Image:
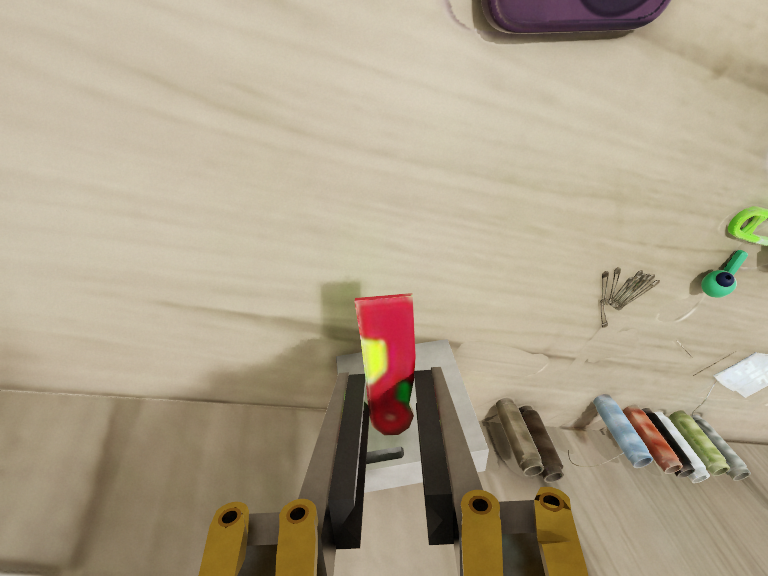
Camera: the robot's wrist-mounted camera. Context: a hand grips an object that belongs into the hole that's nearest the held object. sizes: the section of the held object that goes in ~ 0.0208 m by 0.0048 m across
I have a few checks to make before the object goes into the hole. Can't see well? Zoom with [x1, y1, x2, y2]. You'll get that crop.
[280, 310, 520, 550]
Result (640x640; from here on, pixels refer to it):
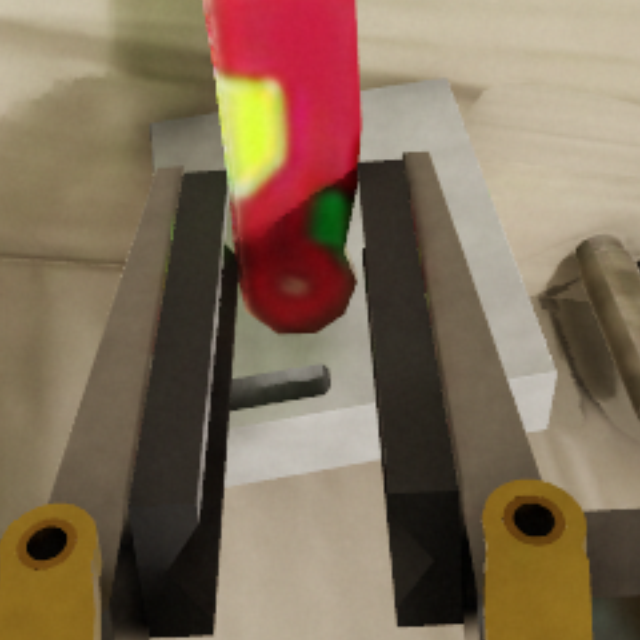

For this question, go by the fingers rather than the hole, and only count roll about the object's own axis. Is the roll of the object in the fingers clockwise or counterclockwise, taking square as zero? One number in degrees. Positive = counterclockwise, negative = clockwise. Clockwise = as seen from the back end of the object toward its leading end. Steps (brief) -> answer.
Across its leading end, its midline runs from [274, 332] to [328, 325]
Square in the fingers, that would run from [274, 330] to [328, 327]
So it's rolled about 6° counterclockwise
=> 6

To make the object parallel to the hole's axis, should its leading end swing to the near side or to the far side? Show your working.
If it were straight, the object would be seen about 32° from end-on
It's seen about 47° from end-on
Its back end leans 47 - 32 = 15° to the far side, so its leading end points to the near side
=> Far side

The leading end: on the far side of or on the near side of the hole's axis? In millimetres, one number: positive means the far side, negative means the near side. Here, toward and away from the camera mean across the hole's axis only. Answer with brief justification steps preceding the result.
Leading end at [301, 329], hole at [273, 387]
Gap along the axis ≈ 24.2 mm
Pushed straight in, it lands at [307, 400]
Its miss has a component of 16.2 px to the near side
Scale that way ≈ 4.93 px/mm
Offset = 16.2 / 4.93 = 3.3 mm
=> -3.3

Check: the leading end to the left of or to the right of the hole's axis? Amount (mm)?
Right, 6.2 mm

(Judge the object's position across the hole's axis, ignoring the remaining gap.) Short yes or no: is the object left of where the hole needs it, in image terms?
No
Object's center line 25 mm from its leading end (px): [292, 214]
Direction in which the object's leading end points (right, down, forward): [0.07, 0.91, 0.41]
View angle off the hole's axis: 29 degrees
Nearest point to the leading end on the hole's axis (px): [265, 316]
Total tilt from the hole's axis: 15 degrees
